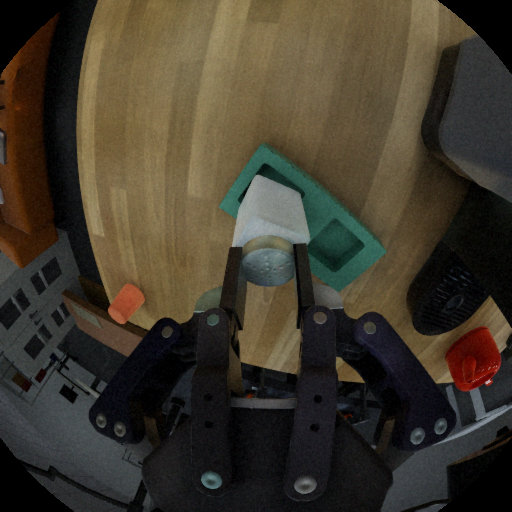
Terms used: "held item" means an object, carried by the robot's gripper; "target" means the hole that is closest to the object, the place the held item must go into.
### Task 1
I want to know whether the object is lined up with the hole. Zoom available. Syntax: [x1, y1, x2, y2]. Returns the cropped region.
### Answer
[170, 100, 370, 300]
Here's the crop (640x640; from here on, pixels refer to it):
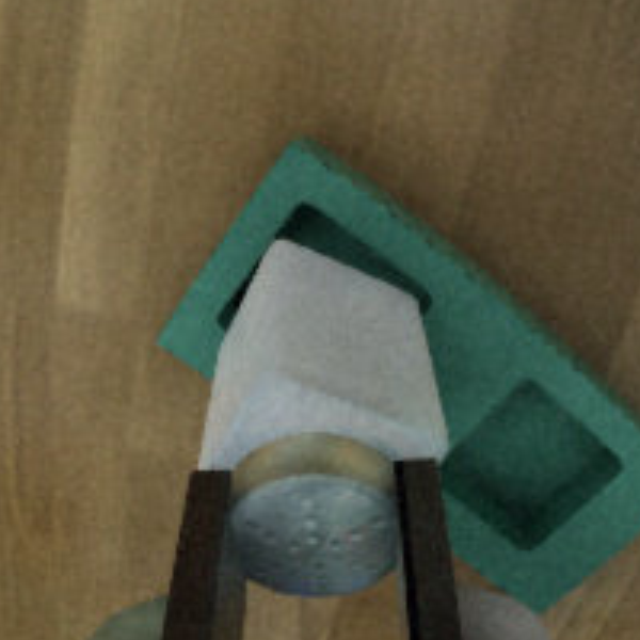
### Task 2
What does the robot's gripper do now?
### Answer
Swing the object's back end 12° to the left and 10° toward the viewer, pivoting on its leading end. Roll it 9° clockwise, as seen from its back end. Shift the object 2.0 mm toward the viewer. Then guide it straight in.
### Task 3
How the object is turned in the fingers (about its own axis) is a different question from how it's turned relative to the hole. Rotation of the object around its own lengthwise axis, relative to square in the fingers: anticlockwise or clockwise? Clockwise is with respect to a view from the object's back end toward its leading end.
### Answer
clockwise
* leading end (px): (315, 324)
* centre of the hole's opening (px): (322, 309)
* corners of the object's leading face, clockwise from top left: (275, 232), (420, 296), (348, 404), (215, 353)
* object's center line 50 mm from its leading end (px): (315, 477)
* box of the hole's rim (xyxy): [212, 197, 437, 413]
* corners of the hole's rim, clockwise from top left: (302, 197), (437, 299), (339, 413), (212, 322)
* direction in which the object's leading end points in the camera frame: [0.04, -0.73, 0.68]
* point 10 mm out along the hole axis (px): (317, 322)
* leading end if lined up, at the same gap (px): (319, 317)
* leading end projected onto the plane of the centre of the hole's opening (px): (318, 316)
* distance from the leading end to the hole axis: 2.0 mm
